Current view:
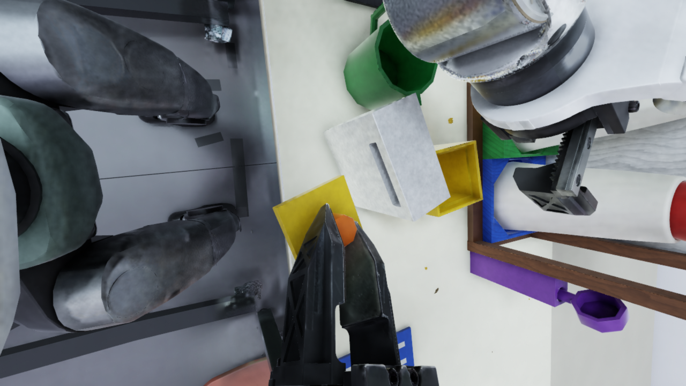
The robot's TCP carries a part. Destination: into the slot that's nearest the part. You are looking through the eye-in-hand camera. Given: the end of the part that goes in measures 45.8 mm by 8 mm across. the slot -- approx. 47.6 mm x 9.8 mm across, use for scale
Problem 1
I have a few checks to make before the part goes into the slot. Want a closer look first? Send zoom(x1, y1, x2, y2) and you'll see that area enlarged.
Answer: zoom(260, 110, 450, 300)
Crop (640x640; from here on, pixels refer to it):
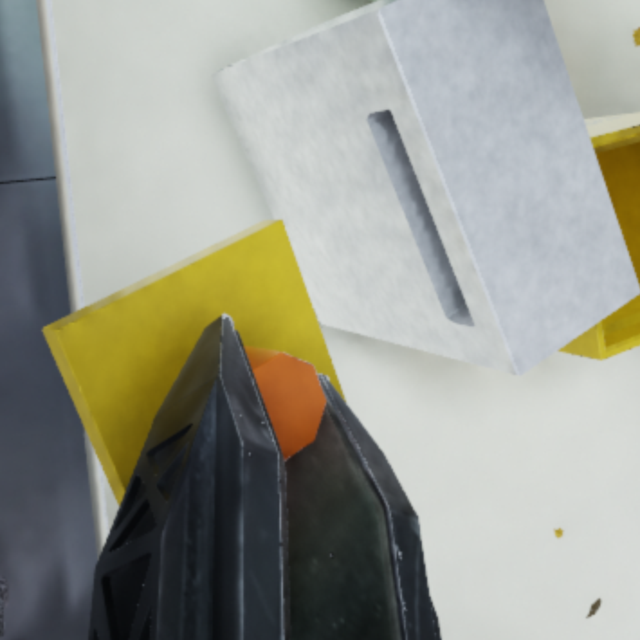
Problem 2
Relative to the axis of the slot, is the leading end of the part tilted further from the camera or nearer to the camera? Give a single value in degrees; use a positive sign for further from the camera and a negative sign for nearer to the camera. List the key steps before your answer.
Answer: If it were straight, the part would be seen about 70° from end-on
It's seen about 60° from end-on
Its back end leans 70 - 60 = 10° nearer to the camera, so its leading end points further from the camera
Final answer: +10
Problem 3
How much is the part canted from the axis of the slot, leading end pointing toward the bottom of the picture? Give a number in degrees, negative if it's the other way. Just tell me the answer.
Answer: +1
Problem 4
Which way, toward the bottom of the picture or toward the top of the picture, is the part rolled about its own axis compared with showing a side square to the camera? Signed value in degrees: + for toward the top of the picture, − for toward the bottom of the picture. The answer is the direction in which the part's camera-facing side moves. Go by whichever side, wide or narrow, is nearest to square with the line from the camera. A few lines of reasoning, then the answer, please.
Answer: Across its leading end, its midline runs from (270, 219) to (348, 438)
Square to the camera, that would run from (249, 228) to (373, 438)
So it's rolled about 21° toward the bottom of the picture
Final answer: -21
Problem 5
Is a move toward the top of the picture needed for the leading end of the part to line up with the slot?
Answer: Yes
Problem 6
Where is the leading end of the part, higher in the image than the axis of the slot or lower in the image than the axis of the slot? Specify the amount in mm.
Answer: Lower, 7.7 mm
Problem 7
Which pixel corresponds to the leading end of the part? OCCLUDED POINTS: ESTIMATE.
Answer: (310, 332)
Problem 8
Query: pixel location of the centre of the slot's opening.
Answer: (420, 221)
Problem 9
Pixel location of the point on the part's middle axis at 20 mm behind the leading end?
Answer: (226, 381)
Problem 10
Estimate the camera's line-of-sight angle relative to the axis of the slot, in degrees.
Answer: 61°
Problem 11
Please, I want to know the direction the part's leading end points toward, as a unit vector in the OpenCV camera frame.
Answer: [0.76, -0.41, 0.50]
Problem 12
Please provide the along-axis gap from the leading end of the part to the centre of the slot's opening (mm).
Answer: 32.4 mm
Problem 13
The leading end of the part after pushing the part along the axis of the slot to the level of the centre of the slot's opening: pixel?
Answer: (441, 254)
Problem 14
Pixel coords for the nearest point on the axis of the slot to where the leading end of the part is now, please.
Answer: (289, 297)
